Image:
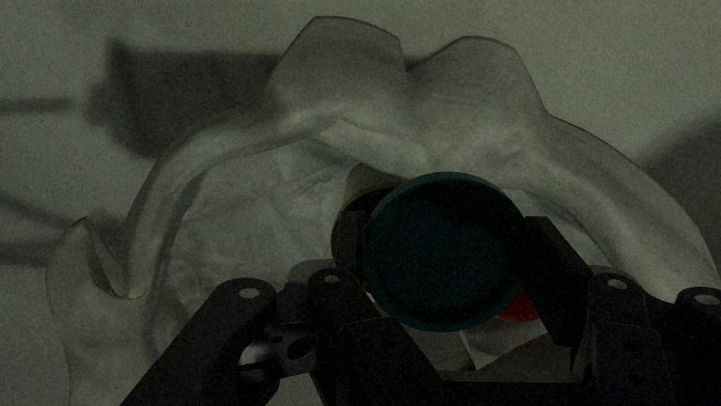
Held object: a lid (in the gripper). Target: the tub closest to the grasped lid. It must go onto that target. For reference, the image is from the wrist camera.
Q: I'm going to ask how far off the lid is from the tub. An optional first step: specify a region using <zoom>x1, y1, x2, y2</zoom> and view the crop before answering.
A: <zoom>230, 6, 630, 406</zoom>
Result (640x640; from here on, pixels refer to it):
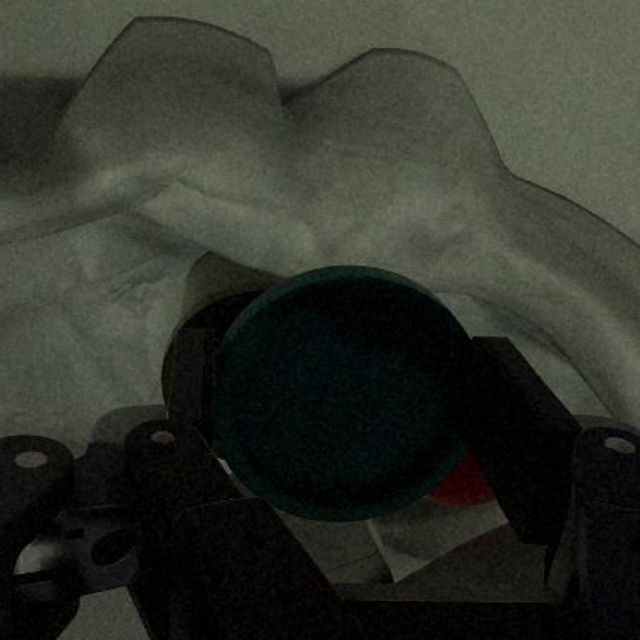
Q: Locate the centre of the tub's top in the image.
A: (260, 382)
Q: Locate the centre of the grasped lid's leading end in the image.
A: (341, 390)
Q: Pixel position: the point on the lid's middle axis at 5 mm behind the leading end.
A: (345, 401)
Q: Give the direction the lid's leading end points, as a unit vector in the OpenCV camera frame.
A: [-0.01, -0.35, 0.94]
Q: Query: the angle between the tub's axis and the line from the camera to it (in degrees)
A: 29°
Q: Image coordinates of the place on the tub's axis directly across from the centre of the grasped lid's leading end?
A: (271, 458)
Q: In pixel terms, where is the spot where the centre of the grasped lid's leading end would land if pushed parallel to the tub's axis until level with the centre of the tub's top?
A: (319, 322)
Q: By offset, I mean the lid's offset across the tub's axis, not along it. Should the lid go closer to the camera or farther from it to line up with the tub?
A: Farther
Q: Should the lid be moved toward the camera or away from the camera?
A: away from the camera
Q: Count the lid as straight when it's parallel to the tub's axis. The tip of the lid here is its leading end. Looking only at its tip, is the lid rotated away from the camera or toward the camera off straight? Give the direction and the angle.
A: Away from the camera, 4°
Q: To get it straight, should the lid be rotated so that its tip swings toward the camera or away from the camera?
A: Toward the camera
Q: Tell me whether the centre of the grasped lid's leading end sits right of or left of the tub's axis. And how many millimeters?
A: right, 16.1 mm
